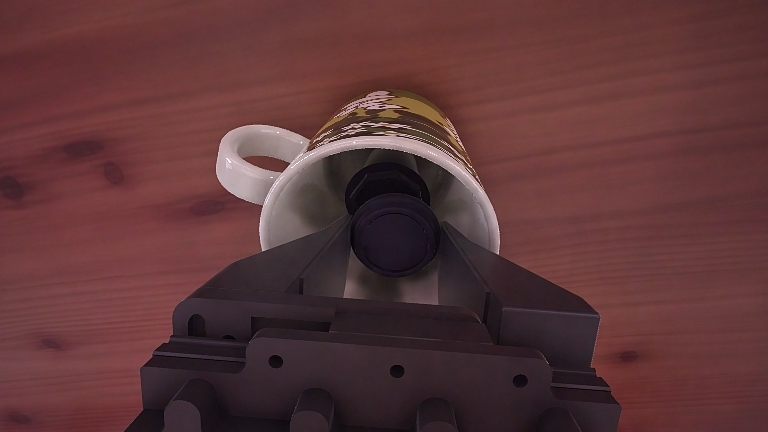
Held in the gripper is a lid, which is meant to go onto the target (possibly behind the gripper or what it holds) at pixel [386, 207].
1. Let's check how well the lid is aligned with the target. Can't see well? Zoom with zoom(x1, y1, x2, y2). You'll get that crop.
zoom(300, 140, 460, 300)
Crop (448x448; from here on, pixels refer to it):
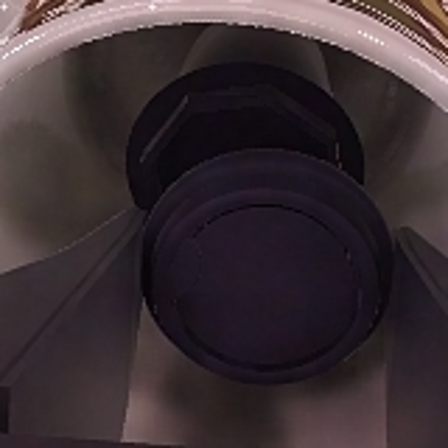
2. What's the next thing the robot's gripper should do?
Tilt the lid's back end 5.9° away from the camera, pivoting on its leading end. Move the lid 4.3 mm left and 6.4 mm towards the camera. Then push it straight on.
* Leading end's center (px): [266, 266]
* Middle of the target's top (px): [243, 188]
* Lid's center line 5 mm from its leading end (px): [265, 283]
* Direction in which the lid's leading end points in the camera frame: [0.05, -0.44, 0.90]
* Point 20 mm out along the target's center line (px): [234, 266]
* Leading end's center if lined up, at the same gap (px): [239, 225]
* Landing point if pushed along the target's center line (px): [269, 227]
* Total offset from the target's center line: 7.7 mm
